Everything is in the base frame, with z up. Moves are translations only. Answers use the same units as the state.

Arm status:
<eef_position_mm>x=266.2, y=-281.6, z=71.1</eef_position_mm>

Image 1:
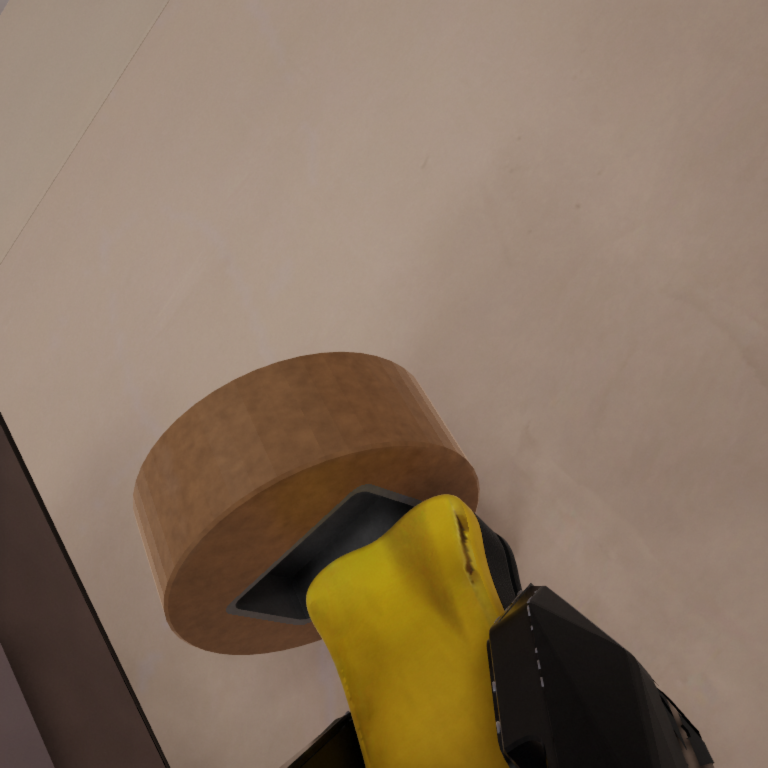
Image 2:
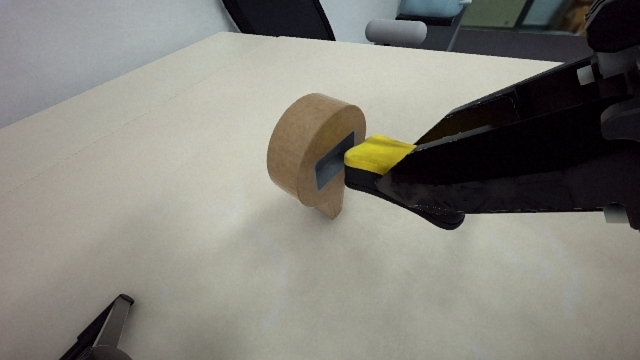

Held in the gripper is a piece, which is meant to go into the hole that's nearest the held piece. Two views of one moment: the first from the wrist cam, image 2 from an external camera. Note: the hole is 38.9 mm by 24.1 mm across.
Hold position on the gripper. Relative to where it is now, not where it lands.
x=0.0, y=0.0, z=0.0
